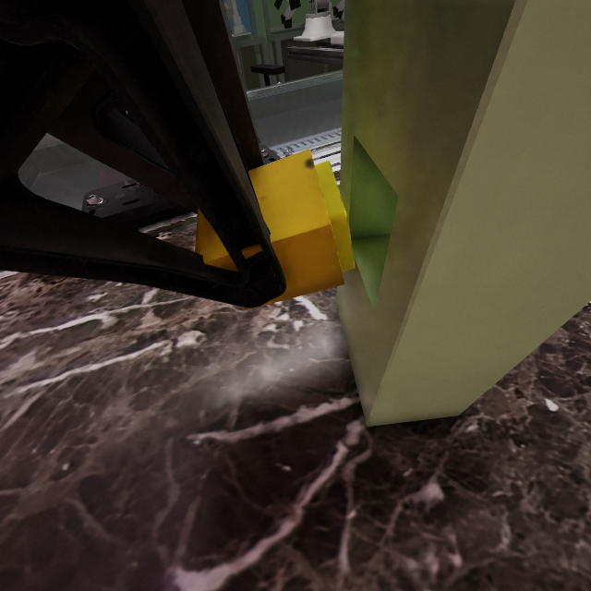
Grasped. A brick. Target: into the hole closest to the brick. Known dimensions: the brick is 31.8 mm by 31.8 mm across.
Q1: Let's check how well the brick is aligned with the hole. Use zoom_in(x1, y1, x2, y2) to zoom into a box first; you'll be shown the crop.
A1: zoom_in(100, 60, 450, 410)
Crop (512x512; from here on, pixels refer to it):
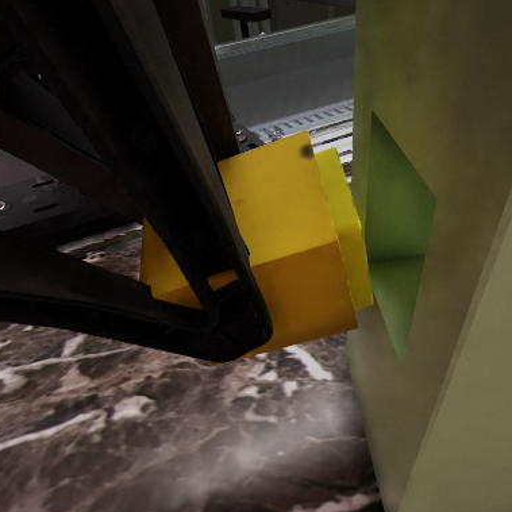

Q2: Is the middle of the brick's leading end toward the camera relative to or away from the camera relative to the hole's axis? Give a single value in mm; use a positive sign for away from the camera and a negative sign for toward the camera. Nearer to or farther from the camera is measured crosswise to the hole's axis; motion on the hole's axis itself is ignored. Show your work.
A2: Leading end at (355, 229), hole at (387, 241)
Gap along the axis ≈ 4.3 mm
Pushed straight in, it lands at (374, 226)
Its miss has a component of 11.5 px away from the camera
Scale that way ≈ 1.22 px/mm
Offset = 11.5 / 1.22 = 9.4 mm
=> 9.4

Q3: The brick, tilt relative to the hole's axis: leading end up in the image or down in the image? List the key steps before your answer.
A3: Leading end at (355, 229)
30 mm back along its center line: (230, 267)
If it were straight, that would be at (222, 247)
The difference has a component of 21.2 px down in the image
At about 4.48 px/mm, that's 21.2 / 4.48 = 4.7 mm
Its tail end leans asin(4.7 / 30) = 9° that way, so its leading end points up in the image
=> up

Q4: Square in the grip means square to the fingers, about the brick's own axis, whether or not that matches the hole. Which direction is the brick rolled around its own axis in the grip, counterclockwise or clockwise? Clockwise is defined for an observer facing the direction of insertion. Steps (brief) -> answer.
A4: Across its leading end, its midline runs from (343, 189) to (370, 276)
Square in the fingers, that would run from (345, 199) to (368, 266)
So it's rolled about 13° clockwise
=> clockwise

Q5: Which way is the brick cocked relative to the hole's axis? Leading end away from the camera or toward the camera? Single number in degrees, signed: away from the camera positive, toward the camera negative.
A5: -7

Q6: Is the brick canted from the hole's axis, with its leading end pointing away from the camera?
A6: no

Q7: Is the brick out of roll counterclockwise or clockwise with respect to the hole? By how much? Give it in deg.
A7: clockwise, 14 deg

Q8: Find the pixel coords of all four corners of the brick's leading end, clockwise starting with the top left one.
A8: (333, 139), (363, 232), (374, 309), (350, 227)

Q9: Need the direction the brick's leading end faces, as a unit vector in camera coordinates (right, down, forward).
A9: [0.95, -0.25, -0.18]

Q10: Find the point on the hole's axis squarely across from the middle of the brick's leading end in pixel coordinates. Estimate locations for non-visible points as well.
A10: (365, 244)
